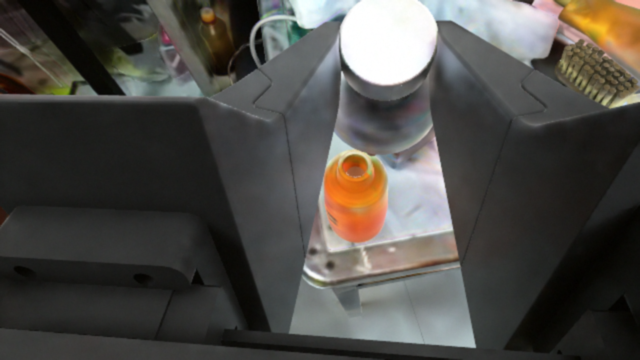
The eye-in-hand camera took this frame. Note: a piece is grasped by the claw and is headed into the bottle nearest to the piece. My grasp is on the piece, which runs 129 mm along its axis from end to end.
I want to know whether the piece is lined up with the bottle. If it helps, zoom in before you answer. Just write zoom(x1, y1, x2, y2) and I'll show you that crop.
zoom(330, 110, 440, 220)
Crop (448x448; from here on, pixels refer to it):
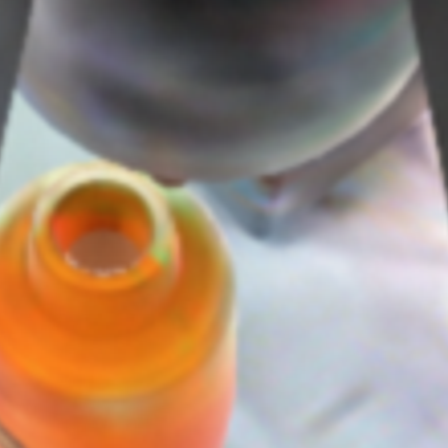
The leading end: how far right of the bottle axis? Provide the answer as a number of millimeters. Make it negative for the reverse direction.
9.1
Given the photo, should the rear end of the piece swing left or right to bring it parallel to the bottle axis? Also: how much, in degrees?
Right, 0.4 deg
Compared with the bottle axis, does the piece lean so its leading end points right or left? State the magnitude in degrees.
Right, 0.4 deg
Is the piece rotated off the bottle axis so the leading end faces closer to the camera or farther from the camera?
Farther
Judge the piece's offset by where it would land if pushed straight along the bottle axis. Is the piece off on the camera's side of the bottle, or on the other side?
the camera's side
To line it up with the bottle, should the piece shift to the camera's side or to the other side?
the other side
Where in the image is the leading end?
(170, 164)
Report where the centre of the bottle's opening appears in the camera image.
(102, 226)
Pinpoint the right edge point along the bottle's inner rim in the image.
(153, 227)
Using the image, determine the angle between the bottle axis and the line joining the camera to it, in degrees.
24.3 deg
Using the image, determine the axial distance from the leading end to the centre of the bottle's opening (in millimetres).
25.3 mm
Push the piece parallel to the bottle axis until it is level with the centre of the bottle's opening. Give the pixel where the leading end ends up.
(165, 242)
